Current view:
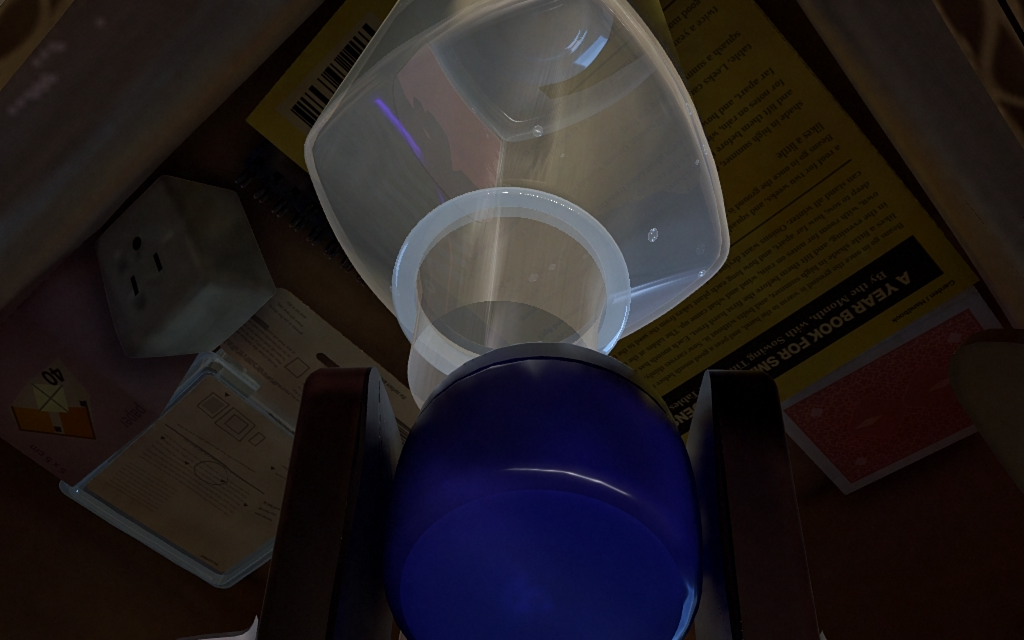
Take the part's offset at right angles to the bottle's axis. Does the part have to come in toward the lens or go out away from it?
in
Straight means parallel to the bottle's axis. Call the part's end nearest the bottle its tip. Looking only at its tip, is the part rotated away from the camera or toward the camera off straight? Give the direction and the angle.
Away from the camera, 7.0°
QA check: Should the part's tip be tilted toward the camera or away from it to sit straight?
The tip should be tilted 7.0° toward the camera.
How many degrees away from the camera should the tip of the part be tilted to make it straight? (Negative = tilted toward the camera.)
-7.0°
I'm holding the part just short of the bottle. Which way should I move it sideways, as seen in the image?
Left.
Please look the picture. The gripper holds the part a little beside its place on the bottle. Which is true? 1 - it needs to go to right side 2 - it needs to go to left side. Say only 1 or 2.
2
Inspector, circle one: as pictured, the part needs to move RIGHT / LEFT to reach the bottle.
Left
